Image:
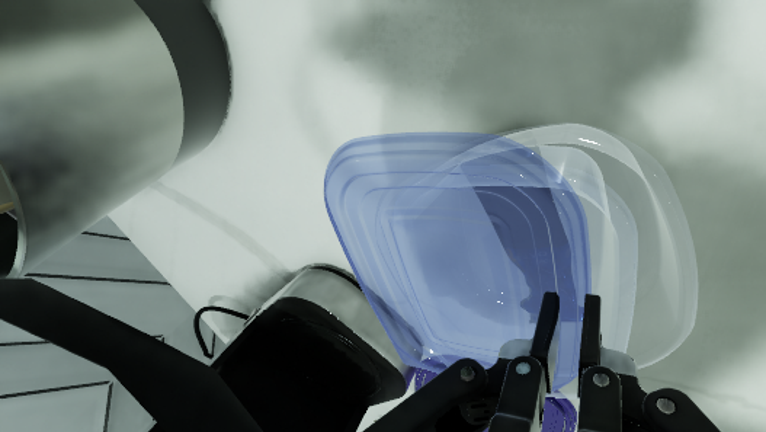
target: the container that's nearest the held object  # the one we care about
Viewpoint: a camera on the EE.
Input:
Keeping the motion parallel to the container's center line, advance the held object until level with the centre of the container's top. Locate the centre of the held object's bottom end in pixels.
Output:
(465, 279)
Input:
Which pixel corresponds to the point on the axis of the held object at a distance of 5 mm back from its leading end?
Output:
(457, 297)
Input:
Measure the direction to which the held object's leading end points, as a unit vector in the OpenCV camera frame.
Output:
[0.34, -0.67, 0.66]
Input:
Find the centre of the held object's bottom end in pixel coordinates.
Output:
(461, 290)
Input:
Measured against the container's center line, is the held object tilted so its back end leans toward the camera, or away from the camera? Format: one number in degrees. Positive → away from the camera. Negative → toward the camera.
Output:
5
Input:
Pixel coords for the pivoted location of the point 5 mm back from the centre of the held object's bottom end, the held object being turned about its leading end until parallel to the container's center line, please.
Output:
(457, 297)
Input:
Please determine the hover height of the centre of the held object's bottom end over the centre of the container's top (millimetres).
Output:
8.0
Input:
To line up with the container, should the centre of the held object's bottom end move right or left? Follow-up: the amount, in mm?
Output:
26.3 mm right
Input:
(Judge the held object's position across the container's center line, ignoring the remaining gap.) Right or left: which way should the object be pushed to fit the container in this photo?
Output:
It should be pushed to the right.
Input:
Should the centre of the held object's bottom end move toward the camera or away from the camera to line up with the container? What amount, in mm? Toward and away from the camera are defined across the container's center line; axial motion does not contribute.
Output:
9.0 mm away
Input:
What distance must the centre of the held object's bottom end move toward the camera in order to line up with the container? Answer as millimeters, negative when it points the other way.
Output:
-9.0
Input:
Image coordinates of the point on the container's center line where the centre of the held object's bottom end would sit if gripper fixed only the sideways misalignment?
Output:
(506, 320)
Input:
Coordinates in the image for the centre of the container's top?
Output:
(509, 309)
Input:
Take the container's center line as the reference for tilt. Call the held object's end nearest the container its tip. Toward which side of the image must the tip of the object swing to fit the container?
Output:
Left
